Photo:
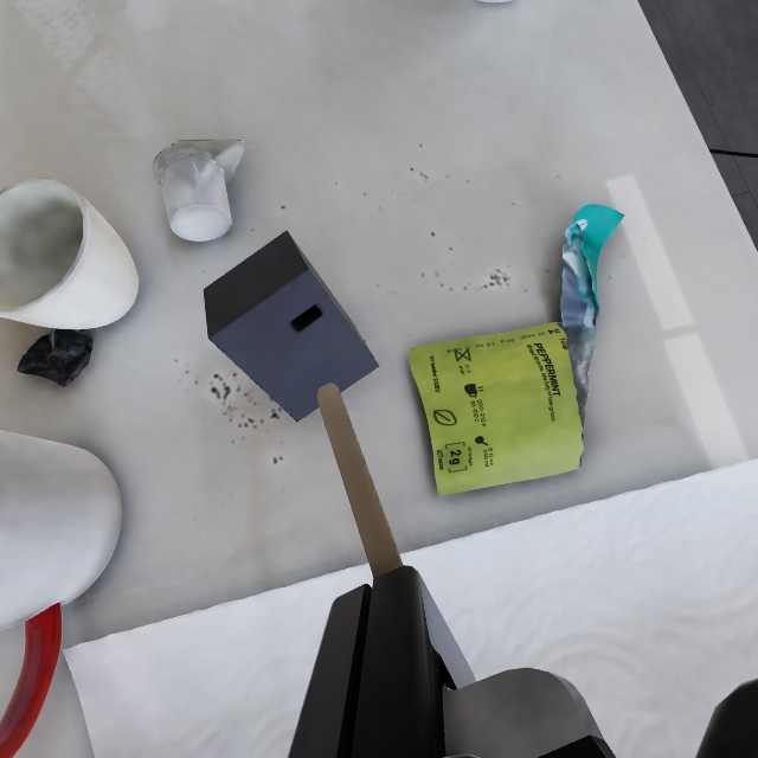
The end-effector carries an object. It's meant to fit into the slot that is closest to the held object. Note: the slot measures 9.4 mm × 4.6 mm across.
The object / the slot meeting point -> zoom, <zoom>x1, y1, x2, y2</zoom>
<zoom>190, 250, 410, 470</zoom>
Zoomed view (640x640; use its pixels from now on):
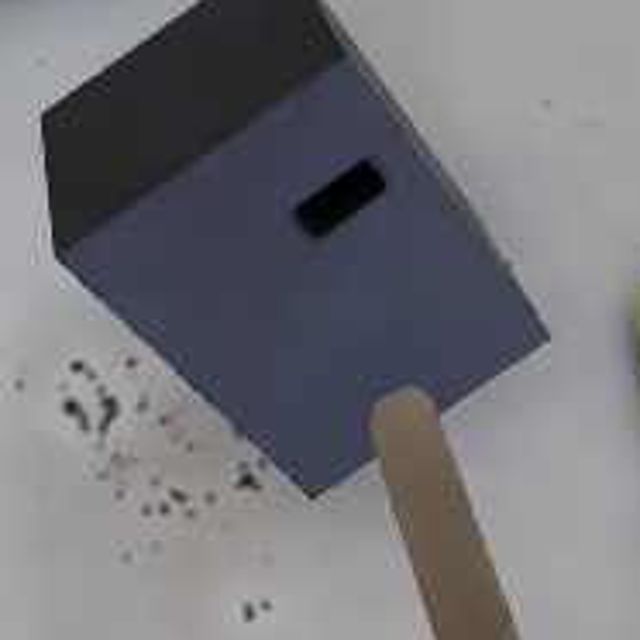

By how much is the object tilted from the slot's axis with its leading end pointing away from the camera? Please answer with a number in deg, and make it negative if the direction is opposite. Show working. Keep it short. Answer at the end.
If it were straight, the object would be seen about 39° from end-on
It's seen about 50° from end-on
Its tail end leans 50 - 39 = 11° farther from the camera, so its leading end points closer to the camera
Answer: -11

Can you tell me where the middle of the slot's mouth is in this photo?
(341, 200)

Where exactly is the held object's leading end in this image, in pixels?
(394, 396)

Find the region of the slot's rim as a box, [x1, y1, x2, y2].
[295, 160, 384, 236]

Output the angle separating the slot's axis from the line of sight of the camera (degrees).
31°

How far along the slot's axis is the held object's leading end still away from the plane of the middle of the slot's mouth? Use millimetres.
32.7 mm

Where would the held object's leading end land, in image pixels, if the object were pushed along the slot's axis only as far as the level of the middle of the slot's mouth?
(314, 207)

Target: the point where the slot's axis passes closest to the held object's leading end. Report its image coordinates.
(426, 386)

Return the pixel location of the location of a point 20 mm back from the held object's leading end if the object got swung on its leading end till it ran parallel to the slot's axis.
(463, 561)
